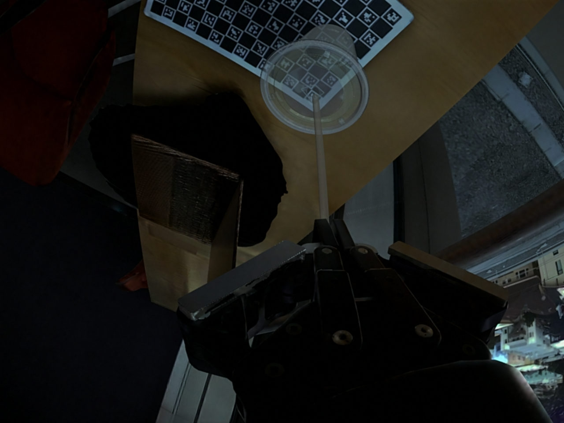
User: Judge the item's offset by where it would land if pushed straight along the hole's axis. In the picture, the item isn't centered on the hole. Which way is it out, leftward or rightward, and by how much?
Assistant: Rightward, 4 mm
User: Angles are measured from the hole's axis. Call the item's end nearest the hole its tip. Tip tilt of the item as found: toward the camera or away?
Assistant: As found, the tip is tilted 5° toward the camera.
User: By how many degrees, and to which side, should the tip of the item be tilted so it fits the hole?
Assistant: 13° to the right
